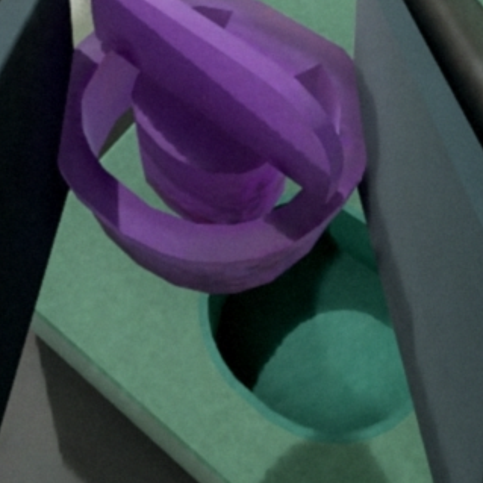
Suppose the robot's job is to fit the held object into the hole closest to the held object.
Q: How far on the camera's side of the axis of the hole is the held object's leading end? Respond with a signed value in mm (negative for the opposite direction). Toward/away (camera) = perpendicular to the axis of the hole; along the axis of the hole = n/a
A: -2
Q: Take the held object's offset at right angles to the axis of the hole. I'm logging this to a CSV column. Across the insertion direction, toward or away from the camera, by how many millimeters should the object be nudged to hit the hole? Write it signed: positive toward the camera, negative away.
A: 2
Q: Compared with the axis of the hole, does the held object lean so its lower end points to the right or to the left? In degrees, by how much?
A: Left, 4°
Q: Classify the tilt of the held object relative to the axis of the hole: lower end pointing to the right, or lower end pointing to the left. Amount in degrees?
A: Left, 4°
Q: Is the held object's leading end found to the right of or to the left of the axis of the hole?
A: Left
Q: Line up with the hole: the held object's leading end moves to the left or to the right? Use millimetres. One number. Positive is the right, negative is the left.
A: 12
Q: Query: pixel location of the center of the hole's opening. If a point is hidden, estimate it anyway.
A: [322, 304]
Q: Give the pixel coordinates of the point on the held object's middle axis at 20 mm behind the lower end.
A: [209, 48]
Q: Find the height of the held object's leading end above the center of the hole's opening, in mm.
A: 36 mm
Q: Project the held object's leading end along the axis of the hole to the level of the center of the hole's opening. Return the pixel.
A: [234, 296]
